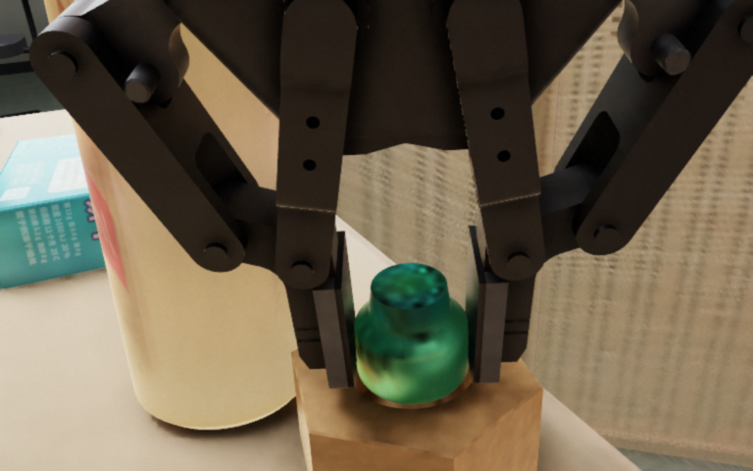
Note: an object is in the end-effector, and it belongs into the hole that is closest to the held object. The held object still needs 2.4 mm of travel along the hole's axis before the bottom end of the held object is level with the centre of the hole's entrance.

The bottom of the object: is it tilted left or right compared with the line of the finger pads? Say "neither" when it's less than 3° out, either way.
neither
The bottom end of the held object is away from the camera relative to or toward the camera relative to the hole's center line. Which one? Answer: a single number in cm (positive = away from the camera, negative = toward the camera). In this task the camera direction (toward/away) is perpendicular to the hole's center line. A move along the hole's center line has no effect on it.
-0.18
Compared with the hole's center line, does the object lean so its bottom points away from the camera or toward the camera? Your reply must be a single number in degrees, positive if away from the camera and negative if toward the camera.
8
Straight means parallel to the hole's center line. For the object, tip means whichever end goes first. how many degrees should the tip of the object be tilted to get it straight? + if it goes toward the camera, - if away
+8°
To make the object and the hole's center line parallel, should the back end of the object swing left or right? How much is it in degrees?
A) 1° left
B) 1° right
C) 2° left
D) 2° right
D
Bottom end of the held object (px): (412, 364)
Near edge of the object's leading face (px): (414, 406)
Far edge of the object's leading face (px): (411, 327)
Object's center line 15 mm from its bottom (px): (410, 323)
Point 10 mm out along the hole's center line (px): (409, 338)
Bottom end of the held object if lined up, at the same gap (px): (410, 360)
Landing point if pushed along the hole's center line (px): (412, 371)
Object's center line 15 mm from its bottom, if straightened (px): (411, 319)
